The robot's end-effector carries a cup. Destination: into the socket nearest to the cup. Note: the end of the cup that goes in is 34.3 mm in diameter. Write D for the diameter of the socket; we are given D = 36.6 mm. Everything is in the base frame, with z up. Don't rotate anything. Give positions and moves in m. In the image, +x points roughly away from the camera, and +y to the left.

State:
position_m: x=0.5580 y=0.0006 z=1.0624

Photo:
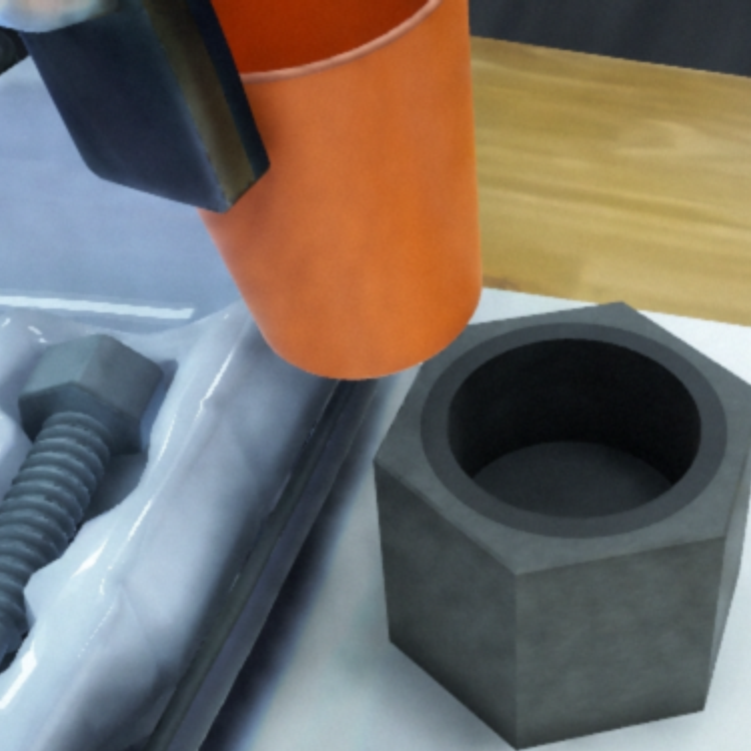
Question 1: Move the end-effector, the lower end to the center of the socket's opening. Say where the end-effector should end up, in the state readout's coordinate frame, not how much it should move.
x=0.5616 y=-0.0264 z=1.0387
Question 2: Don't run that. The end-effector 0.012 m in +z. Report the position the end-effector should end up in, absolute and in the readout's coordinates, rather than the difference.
x=0.5580 y=0.0006 z=1.0744
